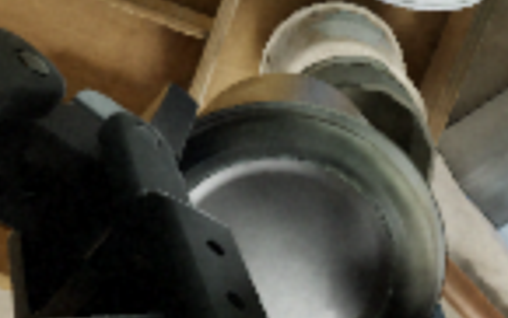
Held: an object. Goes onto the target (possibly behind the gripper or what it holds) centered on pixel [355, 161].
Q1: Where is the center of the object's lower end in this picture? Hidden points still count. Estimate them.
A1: [279, 163]

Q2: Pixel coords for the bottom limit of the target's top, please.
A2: [353, 238]

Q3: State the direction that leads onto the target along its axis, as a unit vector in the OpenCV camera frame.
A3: [0.04, -0.22, 0.98]

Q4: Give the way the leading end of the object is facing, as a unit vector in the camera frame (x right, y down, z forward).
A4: [0.03, -0.30, 0.95]

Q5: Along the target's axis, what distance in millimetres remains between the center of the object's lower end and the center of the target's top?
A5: Hard to tell at this size: about 0 to 19 mm. A closer look would settle it.

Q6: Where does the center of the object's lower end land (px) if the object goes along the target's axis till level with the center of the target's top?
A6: [279, 156]

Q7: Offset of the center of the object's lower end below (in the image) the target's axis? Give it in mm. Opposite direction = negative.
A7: -1

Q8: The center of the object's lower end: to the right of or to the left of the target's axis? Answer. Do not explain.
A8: left

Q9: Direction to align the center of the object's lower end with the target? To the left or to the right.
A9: right

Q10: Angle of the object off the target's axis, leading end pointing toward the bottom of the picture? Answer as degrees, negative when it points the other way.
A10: -5

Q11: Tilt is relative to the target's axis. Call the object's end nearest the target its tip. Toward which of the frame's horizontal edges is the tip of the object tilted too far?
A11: Toward the top edge

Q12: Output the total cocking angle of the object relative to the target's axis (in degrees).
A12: 5 degrees
